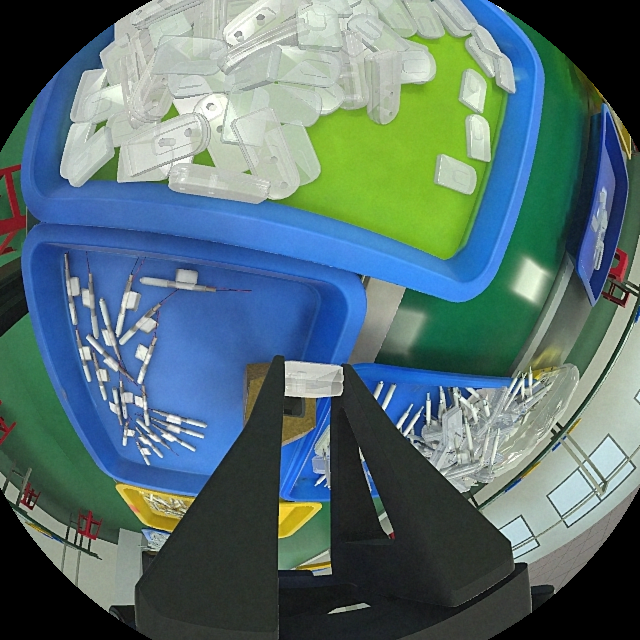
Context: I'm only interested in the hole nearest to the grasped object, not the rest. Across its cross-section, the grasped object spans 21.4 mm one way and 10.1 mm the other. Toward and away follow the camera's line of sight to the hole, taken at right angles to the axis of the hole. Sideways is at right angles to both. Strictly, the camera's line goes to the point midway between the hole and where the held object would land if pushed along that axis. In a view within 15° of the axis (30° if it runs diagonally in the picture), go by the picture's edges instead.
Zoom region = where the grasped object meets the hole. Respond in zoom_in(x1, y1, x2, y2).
zoom_in(190, 260, 390, 460)
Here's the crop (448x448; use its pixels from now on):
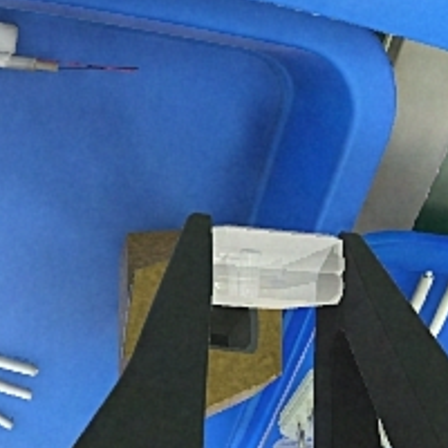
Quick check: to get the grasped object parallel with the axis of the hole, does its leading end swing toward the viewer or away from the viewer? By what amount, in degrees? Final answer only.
Toward, 19°
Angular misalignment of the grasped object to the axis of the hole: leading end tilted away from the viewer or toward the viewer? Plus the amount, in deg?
Away, 19°
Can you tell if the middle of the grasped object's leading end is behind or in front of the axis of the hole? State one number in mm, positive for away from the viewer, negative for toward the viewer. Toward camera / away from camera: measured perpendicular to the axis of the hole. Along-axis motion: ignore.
2.7
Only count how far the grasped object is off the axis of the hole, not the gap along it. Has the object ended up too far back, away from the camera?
Yes
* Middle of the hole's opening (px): (207, 322)
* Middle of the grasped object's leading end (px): (233, 283)
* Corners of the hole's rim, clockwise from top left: (164, 294), (251, 306), (250, 349), (159, 338)
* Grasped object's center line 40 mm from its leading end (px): (267, 269)
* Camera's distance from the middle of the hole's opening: 14.7 cm
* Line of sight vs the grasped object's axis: 8°
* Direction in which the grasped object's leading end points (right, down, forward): [-0.24, 0.32, 0.92]
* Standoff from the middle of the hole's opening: 22.1 mm
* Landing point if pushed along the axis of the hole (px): (213, 315)
